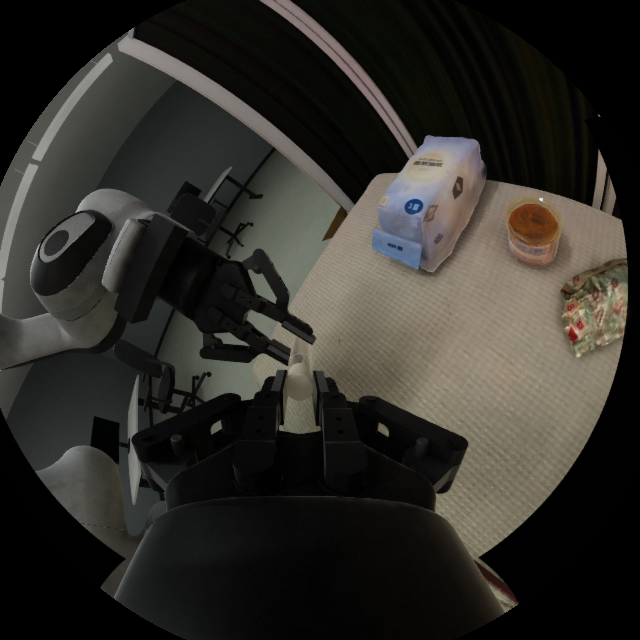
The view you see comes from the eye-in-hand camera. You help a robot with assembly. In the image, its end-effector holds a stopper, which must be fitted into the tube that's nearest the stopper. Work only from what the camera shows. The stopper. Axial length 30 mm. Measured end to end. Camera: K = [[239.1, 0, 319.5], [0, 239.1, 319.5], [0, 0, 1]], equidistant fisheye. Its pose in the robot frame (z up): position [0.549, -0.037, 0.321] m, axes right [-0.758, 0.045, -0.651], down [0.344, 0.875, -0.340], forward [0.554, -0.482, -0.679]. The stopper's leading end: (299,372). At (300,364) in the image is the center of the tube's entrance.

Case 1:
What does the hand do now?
Move the stopper 1 mm right and 2 mm toward the camera. Then slide it straight in.

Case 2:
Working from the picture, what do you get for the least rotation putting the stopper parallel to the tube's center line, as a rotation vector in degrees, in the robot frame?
[0, 0, 0]

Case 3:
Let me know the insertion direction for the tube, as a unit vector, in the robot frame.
[0.55, -0.60, -0.58]

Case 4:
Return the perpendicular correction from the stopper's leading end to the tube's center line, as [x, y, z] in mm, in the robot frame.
[-1.5, -1.9, 0.6]

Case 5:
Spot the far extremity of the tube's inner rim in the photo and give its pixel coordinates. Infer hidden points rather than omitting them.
(300,374)

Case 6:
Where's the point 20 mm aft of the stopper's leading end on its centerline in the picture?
(299,382)

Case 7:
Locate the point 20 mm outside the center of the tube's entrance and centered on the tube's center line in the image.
(300,373)

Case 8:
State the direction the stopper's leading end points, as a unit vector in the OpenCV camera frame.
[-0.07, -0.15, 0.99]

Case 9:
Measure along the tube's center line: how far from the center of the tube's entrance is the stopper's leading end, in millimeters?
Unclear at this size: roughly 7 to 27 mm. A closer look would help.

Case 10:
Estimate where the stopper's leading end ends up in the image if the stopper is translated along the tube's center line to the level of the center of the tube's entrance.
(299,367)

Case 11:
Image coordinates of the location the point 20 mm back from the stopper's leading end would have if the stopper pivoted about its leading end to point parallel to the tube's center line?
(299,382)

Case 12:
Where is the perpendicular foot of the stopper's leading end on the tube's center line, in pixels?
(300,369)
